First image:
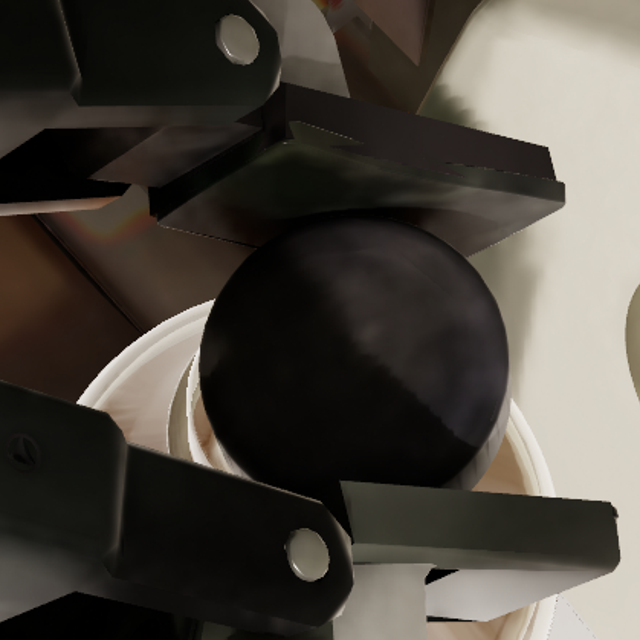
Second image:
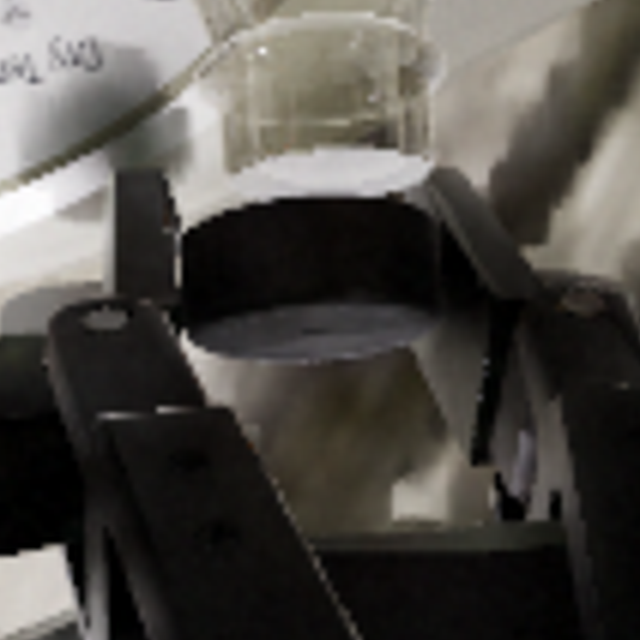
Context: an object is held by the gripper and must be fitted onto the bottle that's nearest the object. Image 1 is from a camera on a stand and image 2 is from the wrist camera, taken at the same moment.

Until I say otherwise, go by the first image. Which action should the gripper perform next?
Tilt the object's back end 6° right and 3° away from the camera, pivoting on its leading end. Shift the object 5.5 mm left and 1.0 mm away from the camera. Then slide it straight on.
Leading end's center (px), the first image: (360, 391)
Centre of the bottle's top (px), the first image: (305, 394)
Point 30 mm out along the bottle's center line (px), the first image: (311, 290)
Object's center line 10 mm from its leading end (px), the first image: (353, 362)
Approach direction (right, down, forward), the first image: [-0.03, 0.25, 0.97]
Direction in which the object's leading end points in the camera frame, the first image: [0.07, 0.21, 0.97]
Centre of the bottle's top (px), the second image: (330, 178)
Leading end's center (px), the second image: (307, 238)
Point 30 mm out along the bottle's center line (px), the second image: (350, 441)
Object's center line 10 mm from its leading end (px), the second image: (313, 320)
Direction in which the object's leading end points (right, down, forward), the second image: [-0.02, -0.92, 0.40]
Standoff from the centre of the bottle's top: 5.8 mm
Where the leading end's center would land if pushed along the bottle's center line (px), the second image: (304, 190)
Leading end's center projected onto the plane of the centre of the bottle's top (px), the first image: (357, 409)
